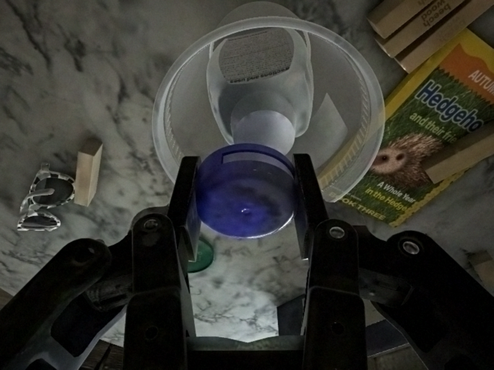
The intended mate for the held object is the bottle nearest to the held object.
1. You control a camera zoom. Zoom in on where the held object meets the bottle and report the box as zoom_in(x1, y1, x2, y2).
zoom_in(150, 70, 340, 260)
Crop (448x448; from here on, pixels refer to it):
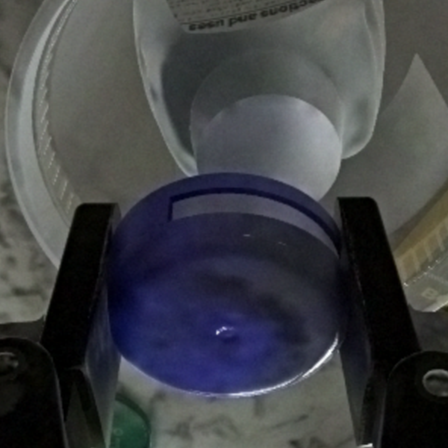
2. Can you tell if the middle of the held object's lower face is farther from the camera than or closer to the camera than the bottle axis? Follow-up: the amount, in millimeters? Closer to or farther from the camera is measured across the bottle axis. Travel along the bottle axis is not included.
closer, 1.2 mm
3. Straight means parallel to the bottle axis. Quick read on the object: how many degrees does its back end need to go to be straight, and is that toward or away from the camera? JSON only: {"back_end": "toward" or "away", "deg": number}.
{"back_end": "toward", "deg": 6}
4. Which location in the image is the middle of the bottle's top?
[268, 160]
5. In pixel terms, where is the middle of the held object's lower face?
[227, 264]
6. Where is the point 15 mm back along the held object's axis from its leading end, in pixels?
[227, 331]
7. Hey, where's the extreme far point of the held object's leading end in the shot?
[232, 338]
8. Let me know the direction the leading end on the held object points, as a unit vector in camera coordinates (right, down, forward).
[0.00, -0.71, 0.70]
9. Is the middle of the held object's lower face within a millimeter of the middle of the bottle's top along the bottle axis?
no
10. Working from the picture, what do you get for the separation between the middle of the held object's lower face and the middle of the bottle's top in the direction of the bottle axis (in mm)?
35.2 mm
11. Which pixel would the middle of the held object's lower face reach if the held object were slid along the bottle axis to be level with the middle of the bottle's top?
[228, 157]
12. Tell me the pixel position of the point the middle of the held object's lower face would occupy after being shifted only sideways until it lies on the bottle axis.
[276, 268]
